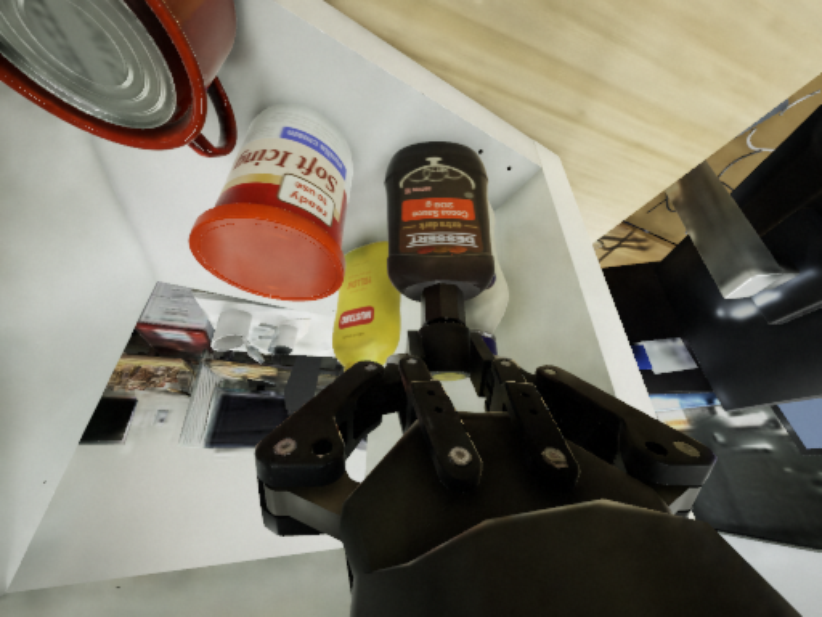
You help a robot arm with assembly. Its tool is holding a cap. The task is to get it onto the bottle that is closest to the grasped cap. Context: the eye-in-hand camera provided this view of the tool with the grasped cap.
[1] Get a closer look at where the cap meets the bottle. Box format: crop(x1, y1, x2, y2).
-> crop(350, 270, 520, 440)
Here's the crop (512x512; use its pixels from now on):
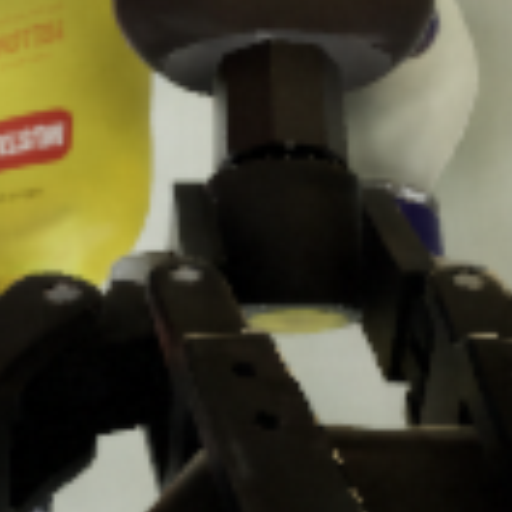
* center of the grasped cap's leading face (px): (280, 188)
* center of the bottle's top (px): (281, 170)
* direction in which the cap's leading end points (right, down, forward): [0.00, -0.90, 0.44]
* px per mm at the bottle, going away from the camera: 2.0
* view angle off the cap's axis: 69 degrees
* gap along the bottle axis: 2 mm
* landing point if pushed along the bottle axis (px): (279, 177)
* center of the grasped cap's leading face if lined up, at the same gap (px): (281, 181)
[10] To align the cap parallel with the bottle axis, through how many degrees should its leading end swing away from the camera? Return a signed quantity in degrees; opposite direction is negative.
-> +1
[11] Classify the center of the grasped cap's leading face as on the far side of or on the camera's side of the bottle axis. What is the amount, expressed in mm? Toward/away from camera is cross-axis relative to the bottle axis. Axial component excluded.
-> Unclear from this view: somewhere between 1 mm to the camera's side and 9 mm to the far side. A closer look or another angle would help.
